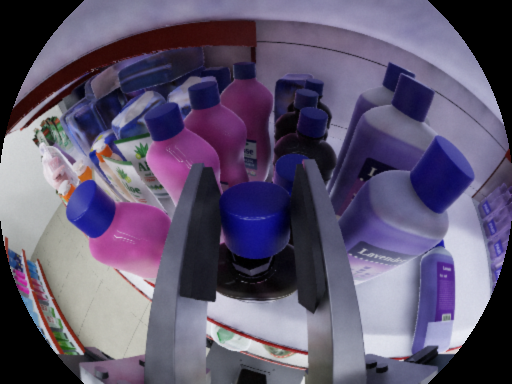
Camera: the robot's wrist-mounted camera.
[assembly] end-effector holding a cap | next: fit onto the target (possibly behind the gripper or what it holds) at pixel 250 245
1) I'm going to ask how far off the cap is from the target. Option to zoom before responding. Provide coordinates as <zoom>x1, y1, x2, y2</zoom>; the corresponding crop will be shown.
<zoom>210, 190, 320, 300</zoom>
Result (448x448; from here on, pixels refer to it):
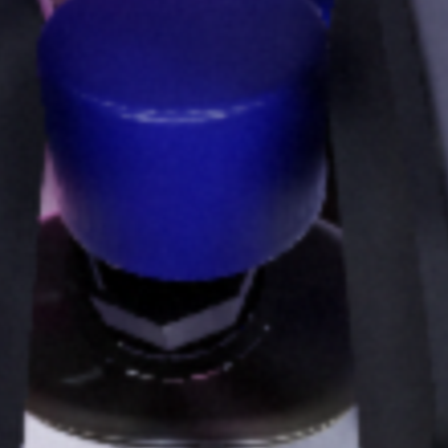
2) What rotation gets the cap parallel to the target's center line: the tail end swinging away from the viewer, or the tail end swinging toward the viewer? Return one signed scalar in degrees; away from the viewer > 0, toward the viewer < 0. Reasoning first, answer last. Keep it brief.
If it were straight, the cap would be seen about 24° from end-on
It's seen about 47° from end-on
Its tail end leans 47 - 24 = 23° away from the viewer, so its leading end points toward the viewer
So: -23
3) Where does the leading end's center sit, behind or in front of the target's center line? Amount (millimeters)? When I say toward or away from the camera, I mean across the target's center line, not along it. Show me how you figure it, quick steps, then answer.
Leading end at (190, 178), target at (165, 227)
Gap along the axis ≈ 8.9 mm
Pushed straight on, it lands at (191, 209)
Its miss has a component of 16.1 px away from the viewer
Scale that way ≈ 7.95 px/mm
Offset = 16.1 / 7.95 = 2.0 mm
So: behind, 2.0 mm
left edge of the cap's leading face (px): (56, 187)
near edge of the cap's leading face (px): (205, 281)
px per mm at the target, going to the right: 8.7
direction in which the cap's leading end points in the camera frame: [0.04, 0.87, 0.49]
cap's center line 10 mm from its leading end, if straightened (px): (187, 134)
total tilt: 23°
